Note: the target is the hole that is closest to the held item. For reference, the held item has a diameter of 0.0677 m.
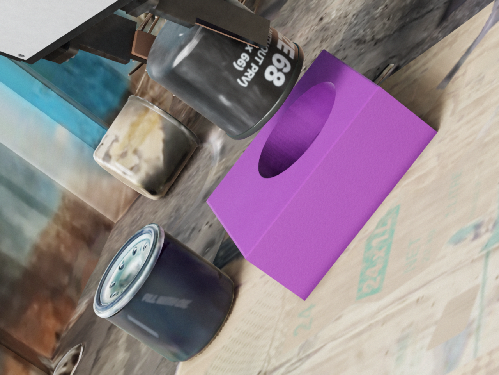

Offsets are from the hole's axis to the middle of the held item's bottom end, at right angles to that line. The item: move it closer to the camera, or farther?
Closer
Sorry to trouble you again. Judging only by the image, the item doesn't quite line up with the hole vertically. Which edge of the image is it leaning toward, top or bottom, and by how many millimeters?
Top, 6.6 mm
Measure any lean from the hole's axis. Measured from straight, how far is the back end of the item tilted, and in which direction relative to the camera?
2°, toward the camera
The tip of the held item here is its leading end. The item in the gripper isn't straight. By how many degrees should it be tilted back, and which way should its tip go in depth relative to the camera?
2°, tip toward the camera
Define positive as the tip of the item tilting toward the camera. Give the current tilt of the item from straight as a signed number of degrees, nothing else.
-2
